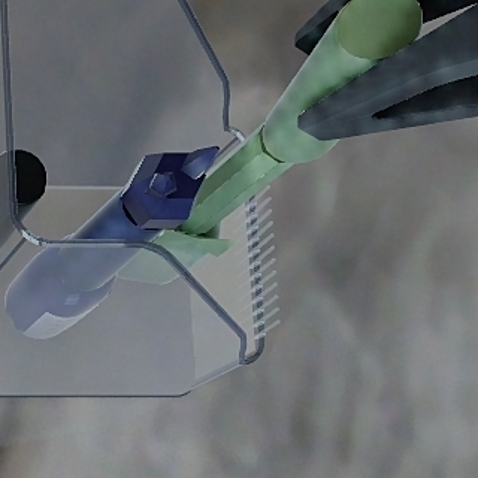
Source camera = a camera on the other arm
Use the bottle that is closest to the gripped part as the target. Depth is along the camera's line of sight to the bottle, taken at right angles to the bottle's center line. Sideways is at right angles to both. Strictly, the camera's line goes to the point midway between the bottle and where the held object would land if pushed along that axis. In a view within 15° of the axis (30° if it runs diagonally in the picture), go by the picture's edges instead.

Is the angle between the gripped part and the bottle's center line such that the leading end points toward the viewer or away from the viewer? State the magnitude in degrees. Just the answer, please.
away, 18°

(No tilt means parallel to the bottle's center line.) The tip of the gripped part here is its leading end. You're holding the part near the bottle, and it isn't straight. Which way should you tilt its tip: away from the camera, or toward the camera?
toward

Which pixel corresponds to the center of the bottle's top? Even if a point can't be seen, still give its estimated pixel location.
[283, 139]

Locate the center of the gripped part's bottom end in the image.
[301, 129]

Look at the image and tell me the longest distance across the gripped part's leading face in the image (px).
83 px

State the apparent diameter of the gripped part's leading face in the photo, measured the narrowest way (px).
66 px

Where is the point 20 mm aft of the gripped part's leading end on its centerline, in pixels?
[330, 89]

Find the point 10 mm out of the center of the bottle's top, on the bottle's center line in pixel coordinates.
[308, 117]

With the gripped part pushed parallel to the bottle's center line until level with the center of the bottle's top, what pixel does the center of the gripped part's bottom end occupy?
[284, 143]

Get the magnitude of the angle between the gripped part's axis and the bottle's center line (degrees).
20°
